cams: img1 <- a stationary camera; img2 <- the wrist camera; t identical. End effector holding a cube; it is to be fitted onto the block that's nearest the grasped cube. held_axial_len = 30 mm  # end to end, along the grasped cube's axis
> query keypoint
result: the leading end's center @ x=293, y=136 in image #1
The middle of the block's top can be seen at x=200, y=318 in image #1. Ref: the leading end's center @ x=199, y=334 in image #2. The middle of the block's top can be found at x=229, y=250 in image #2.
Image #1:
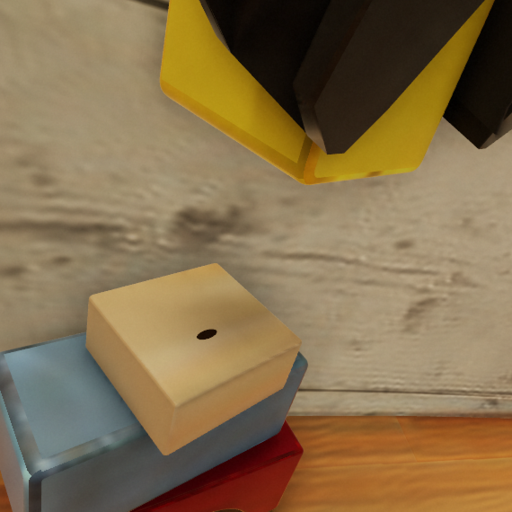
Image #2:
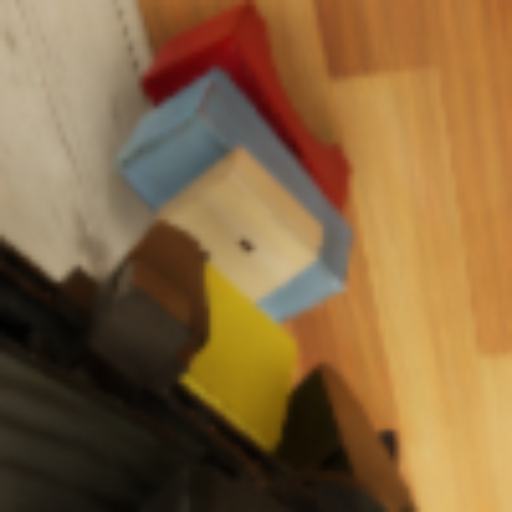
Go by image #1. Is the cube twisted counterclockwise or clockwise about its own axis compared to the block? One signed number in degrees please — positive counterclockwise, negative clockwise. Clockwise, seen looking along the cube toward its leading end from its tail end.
0.8
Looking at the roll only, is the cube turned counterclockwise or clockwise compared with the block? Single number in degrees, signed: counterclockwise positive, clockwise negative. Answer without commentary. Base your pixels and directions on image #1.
0.8
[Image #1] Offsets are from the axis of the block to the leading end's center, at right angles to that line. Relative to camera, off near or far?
Near
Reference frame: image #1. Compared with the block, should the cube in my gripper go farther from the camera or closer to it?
It should go farther from the camera.
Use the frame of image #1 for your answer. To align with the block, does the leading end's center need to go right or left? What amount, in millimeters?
Left, 7 mm
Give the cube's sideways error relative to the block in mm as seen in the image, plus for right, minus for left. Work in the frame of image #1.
+7 mm
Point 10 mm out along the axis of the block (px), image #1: x=210, y=276
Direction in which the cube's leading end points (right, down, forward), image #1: [-0.30, 0.83, 0.48]
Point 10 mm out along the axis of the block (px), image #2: x=220, y=275
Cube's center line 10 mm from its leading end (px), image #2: x=187, y=367
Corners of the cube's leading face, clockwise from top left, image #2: x=99, y=325, x=198, y=248, x=302, y=343, x=201, y=411
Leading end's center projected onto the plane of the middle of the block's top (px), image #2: x=237, y=226
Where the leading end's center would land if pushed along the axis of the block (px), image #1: x=234, y=332
